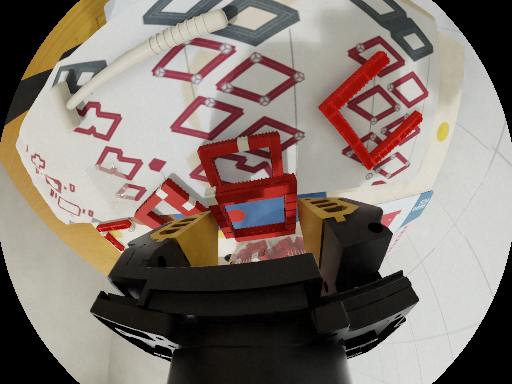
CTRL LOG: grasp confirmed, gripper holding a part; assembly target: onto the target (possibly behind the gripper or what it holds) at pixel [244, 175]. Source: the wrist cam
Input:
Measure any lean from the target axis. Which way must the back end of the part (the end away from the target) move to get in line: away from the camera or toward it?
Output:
Toward it
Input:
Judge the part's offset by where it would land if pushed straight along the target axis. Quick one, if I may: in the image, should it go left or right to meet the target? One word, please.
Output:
left
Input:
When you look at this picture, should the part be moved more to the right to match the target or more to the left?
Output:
left
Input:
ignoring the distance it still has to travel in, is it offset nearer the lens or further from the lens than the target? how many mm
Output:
further from the lens, 17 mm
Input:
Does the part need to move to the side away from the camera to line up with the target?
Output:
No
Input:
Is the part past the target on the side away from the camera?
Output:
Yes
